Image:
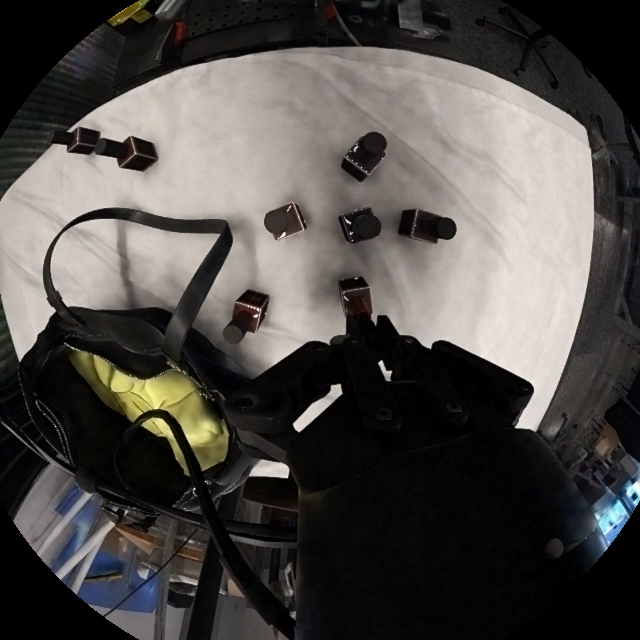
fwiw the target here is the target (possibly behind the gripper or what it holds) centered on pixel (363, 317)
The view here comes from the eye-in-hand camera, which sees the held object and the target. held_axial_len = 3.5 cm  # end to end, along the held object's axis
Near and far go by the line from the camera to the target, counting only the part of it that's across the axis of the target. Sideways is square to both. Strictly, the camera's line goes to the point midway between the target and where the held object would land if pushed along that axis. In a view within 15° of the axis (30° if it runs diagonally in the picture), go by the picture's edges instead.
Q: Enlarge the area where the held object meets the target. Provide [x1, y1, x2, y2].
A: [330, 280, 430, 380]
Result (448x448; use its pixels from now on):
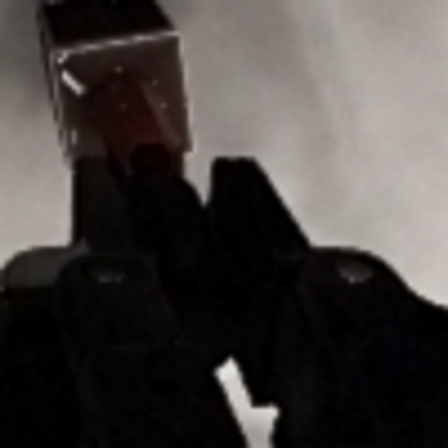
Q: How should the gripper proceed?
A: Move the held object 3 mm right and 3 mm closer to the camera. Then push it straight on.
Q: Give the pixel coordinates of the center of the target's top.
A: (150, 168)
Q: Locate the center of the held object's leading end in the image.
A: (152, 217)
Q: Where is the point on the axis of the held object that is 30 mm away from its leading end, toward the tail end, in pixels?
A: (184, 309)
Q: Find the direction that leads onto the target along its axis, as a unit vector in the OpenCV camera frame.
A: [0.01, -0.38, 0.93]
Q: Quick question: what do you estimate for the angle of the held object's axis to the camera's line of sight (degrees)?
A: 26.5°
